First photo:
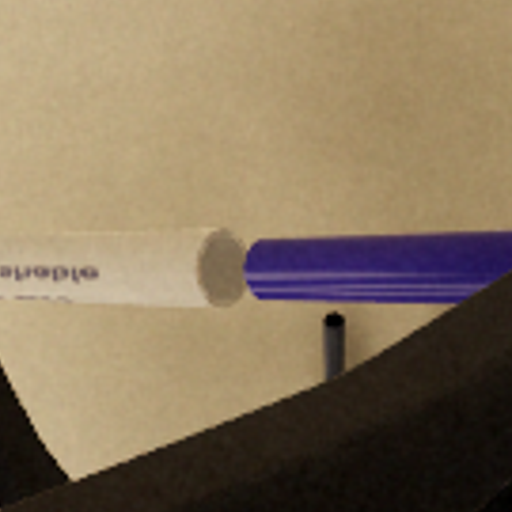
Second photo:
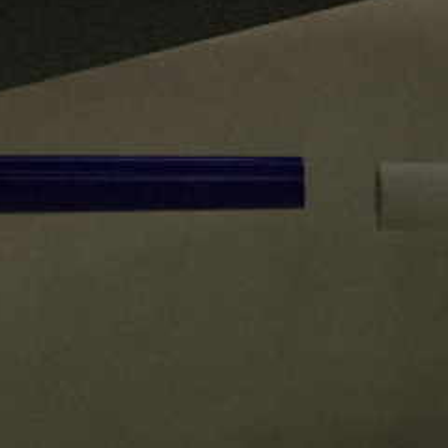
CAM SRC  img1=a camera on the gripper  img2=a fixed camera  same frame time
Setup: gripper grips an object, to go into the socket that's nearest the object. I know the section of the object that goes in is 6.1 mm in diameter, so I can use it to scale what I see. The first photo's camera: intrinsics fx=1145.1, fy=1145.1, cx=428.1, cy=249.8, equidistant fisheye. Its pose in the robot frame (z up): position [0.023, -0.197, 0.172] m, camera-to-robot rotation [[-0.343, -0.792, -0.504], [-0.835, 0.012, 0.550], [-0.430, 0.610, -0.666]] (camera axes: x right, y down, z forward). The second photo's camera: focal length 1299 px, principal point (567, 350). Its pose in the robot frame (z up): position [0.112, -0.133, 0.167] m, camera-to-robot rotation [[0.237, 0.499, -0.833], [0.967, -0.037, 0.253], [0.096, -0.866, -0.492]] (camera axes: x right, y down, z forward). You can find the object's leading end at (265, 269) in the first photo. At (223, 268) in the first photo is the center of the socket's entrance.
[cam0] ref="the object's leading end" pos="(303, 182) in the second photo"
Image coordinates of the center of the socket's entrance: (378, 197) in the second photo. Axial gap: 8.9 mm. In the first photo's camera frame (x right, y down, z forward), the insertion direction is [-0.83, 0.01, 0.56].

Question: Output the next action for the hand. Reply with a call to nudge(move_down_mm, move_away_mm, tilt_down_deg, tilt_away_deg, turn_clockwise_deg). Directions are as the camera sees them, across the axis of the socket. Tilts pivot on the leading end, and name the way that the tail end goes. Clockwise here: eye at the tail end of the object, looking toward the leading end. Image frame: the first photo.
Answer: nudge(-0.1, 3.5, 1, 0, 0)
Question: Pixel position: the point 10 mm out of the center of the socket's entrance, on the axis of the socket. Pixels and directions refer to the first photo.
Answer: (297, 268)
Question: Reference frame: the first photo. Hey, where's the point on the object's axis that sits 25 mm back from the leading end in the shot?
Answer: (490, 267)
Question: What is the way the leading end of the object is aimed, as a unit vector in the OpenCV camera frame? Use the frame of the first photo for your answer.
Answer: [-0.83, 0.02, 0.55]
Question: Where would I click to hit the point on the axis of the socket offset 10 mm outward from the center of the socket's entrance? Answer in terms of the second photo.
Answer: (292, 197)
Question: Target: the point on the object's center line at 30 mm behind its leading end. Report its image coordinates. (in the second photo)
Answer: (20, 184)
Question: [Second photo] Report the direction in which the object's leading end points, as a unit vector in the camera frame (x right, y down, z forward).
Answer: [0.97, -0.04, 0.26]
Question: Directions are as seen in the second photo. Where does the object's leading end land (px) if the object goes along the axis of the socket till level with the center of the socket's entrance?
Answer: (381, 183)
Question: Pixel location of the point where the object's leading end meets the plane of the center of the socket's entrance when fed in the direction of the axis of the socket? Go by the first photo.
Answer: (199, 268)
